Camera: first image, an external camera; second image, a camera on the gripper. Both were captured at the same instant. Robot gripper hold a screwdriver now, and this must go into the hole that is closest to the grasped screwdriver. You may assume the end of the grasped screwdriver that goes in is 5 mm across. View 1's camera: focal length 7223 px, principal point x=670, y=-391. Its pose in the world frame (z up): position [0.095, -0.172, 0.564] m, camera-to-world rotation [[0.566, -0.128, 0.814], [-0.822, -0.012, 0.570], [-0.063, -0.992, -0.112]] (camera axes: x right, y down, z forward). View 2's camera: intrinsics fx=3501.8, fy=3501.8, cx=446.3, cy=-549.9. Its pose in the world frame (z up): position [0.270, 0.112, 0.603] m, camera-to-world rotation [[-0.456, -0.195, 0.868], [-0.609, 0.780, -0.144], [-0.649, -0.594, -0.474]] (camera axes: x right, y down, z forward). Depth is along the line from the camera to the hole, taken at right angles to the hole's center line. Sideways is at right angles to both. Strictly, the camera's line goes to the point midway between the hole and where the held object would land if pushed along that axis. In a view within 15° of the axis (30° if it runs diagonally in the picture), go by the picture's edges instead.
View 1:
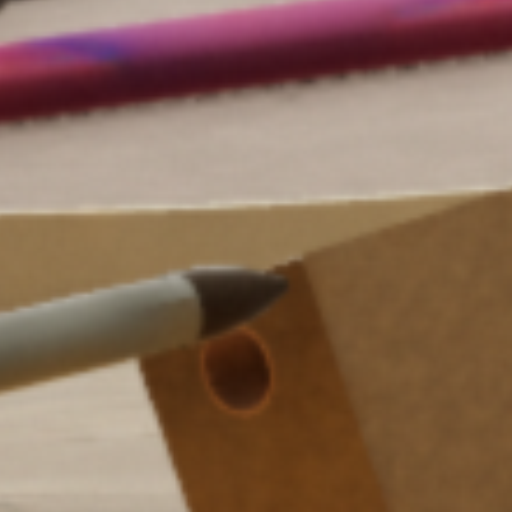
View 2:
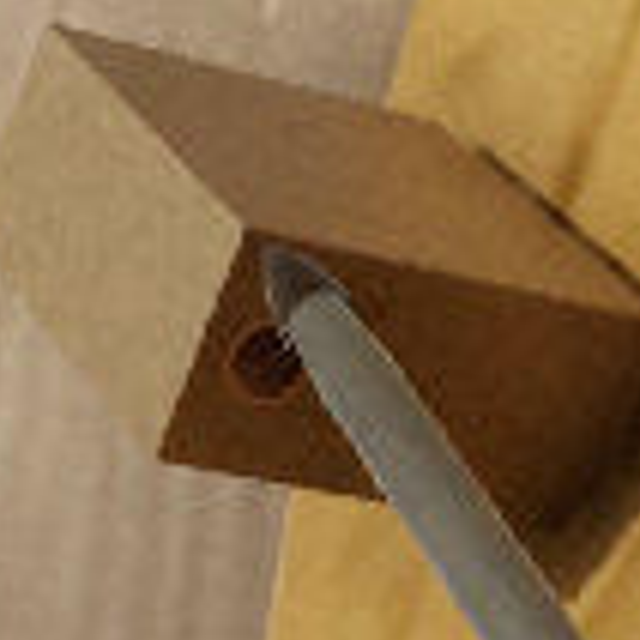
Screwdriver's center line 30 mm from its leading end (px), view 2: x=432, y=491
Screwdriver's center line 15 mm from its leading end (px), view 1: x=122, y=324
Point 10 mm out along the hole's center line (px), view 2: x=329, y=427
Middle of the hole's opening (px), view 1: x=237, y=369
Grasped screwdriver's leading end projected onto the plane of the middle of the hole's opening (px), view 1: x=302, y=278
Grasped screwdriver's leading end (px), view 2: x=272, y=252

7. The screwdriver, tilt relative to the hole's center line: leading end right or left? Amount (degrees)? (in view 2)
Right, 5.8°
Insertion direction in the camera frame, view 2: [-0.44, -0.21, 0.87]
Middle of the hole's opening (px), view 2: x=269, y=361
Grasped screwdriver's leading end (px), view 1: x=282, y=284
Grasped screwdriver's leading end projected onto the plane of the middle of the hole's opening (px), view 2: x=259, y=239
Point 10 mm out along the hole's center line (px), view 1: x=143, y=401

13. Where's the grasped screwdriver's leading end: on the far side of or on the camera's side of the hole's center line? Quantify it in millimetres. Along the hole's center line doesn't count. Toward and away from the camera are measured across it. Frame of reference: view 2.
Camera's side, 7.8 mm

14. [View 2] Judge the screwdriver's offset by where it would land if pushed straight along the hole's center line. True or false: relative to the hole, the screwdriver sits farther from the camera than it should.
False

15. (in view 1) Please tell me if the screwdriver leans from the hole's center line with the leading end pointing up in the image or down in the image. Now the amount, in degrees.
Down, 2.9°
